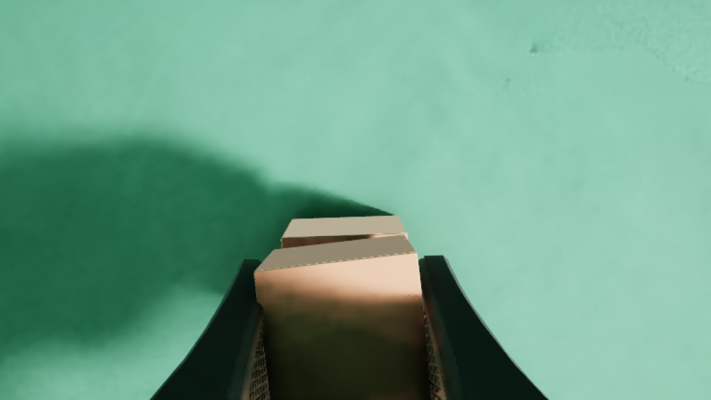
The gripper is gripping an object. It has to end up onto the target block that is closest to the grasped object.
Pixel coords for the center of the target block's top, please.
(346, 294)

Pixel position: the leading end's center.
(346, 304)

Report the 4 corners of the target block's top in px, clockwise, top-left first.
(280, 237), (408, 232), (411, 351), (286, 356)

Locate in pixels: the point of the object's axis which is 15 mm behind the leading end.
(345, 320)

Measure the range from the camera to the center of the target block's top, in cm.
16.2 cm

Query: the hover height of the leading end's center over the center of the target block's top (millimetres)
8.5

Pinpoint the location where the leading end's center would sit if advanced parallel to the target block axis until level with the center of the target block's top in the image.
(346, 294)

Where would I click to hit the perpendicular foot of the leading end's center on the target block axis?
(346, 304)

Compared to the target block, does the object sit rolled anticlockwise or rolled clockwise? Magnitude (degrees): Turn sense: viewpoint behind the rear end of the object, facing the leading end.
5 deg anticlockwise

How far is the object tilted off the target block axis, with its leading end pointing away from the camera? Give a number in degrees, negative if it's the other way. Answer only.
4

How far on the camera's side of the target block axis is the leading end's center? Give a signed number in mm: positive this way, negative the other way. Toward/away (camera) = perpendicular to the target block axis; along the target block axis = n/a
0.0

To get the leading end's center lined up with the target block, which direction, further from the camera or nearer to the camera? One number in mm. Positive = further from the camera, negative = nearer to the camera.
0.0

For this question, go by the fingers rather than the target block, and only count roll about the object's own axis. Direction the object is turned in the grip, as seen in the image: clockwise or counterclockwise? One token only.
counterclockwise

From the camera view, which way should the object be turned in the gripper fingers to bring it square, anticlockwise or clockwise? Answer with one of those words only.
clockwise
